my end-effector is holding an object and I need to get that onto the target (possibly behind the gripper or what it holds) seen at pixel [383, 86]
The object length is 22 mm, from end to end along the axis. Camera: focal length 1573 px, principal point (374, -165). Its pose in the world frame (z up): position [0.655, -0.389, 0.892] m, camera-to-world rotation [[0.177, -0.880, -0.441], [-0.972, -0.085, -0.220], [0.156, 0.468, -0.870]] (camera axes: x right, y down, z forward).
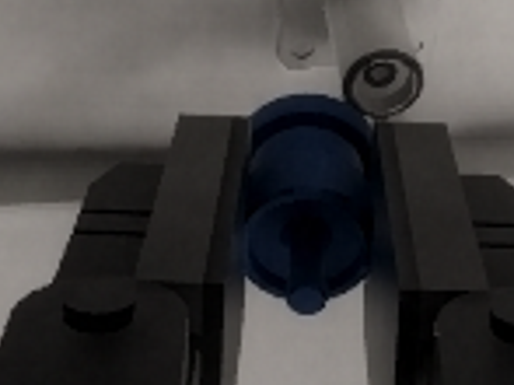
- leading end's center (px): (307, 150)
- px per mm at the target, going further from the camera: 7.9
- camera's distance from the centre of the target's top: 16.1 cm
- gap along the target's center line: 1.9 mm
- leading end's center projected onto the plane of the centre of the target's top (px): (304, 138)
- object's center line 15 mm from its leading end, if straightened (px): (326, 254)
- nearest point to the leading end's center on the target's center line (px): (386, 98)
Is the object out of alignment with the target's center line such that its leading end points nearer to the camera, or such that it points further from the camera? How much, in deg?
5 degrees further
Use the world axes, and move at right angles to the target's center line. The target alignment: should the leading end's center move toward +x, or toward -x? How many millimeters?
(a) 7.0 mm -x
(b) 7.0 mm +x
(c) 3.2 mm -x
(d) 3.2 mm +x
b
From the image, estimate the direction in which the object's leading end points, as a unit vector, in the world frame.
[-0.05, -0.14, -0.99]
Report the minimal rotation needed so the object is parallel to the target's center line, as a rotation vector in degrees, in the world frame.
[8, -3, 0]
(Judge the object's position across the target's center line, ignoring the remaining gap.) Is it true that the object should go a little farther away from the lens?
No
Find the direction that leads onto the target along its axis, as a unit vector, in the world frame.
[0.00, 0.00, -1.00]
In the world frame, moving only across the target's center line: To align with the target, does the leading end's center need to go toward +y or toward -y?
-y
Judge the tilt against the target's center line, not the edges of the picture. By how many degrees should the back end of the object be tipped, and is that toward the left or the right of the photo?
7°, toward the right.
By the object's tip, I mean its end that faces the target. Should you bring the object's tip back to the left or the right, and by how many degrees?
The left, 7°
